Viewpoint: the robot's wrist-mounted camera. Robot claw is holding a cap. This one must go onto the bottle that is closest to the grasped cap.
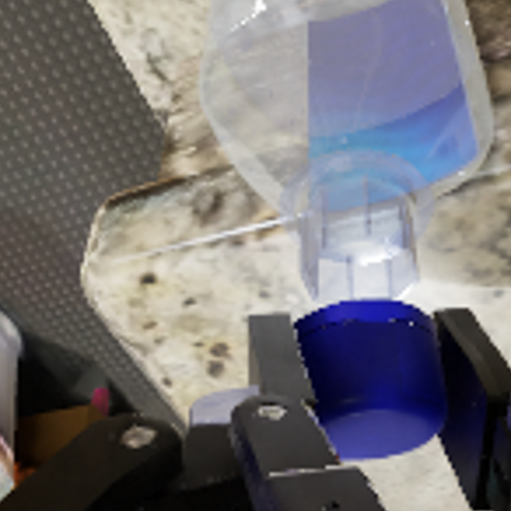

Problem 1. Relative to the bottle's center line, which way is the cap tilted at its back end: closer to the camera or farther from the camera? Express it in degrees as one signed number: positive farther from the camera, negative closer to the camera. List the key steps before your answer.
If it were straight, the cap would be seen about 52° from end-on
It's seen about 62° from end-on
Its back end leans 62 - 52 = 10° farther from the camera, so its leading end points closer to the camera
Answer: 10
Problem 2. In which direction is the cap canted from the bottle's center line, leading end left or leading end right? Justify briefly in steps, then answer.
Leading end at [359, 337]
20 mm back along its center line: [369, 435]
If it were straight, that would be at [362, 427]
The difference has a component of 6.9 px right
At about 5.61 px/mm, that's 6.9 / 5.61 = 1.2 mm
Its back end leans asin(1.2 / 20) = 3° that way, so its leading end points left
Answer: Left
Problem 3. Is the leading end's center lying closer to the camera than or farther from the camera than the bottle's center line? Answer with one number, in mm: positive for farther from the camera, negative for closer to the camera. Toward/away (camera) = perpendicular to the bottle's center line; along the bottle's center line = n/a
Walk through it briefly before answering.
Leading end at [359, 337], bottle at [359, 277]
Gap along the axis ≈ 12.7 mm
Pushed straight on, it lands at [357, 287]
Its miss has a component of 9.5 px farther from the camera
Scale that way ≈ 3.34 px/mm
Offset = 9.5 / 3.34 = 2.8 mm
Answer: 2.8
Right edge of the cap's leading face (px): [435, 329]
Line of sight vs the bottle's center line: 49°
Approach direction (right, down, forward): [0.05, -0.76, 0.65]
